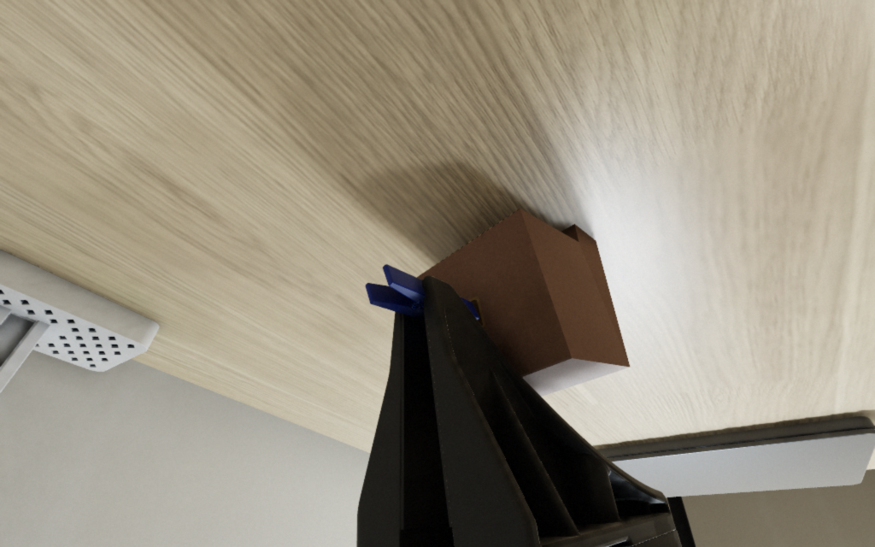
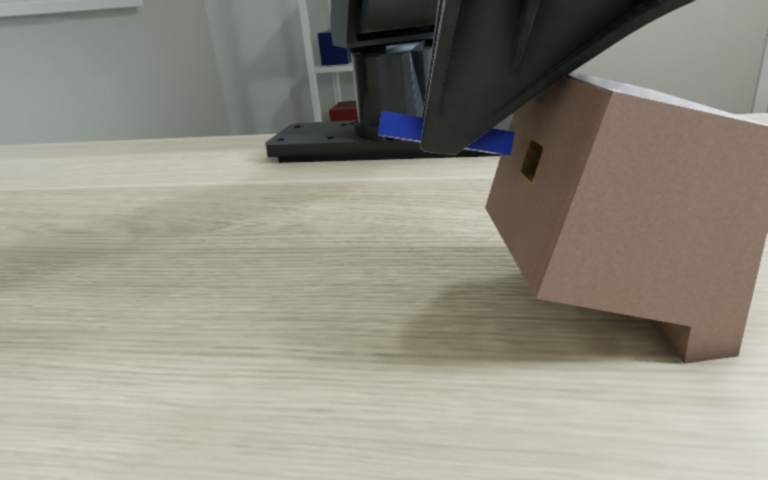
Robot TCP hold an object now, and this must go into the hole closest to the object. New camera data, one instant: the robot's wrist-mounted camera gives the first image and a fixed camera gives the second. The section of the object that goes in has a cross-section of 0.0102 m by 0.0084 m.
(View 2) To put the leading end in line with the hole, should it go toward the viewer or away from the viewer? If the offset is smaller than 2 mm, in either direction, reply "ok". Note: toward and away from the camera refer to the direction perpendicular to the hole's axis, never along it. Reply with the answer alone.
toward

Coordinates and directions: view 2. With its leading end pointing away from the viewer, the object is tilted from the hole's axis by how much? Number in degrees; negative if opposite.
-5

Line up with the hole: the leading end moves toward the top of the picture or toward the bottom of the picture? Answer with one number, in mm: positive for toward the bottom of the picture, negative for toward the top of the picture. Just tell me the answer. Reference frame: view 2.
3.9

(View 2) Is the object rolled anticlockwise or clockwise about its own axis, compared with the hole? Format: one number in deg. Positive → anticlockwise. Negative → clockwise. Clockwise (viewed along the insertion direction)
15

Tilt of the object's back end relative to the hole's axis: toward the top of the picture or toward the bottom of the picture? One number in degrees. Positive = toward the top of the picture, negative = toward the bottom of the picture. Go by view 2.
-3

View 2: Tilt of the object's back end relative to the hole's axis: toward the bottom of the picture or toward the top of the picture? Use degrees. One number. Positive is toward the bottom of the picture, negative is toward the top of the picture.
3

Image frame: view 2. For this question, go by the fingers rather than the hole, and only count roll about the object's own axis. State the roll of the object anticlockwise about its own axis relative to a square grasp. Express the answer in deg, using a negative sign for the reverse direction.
18
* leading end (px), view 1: [468, 317]
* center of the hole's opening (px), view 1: [466, 319]
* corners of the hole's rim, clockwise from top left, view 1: [451, 312], [476, 298], [483, 326], [457, 339]
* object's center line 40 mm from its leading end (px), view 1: [389, 288]
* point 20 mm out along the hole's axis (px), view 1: [431, 311]
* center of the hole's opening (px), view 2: [531, 160]
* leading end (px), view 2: [510, 143]
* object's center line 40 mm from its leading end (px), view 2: [393, 125]
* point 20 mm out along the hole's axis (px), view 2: [473, 148]
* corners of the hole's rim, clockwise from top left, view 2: [531, 138], [543, 147], [531, 183], [520, 171]
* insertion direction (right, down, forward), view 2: [0.98, 0.18, 0.10]
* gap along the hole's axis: 6.9 mm
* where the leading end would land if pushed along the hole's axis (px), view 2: [529, 148]
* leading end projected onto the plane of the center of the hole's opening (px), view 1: [479, 319]
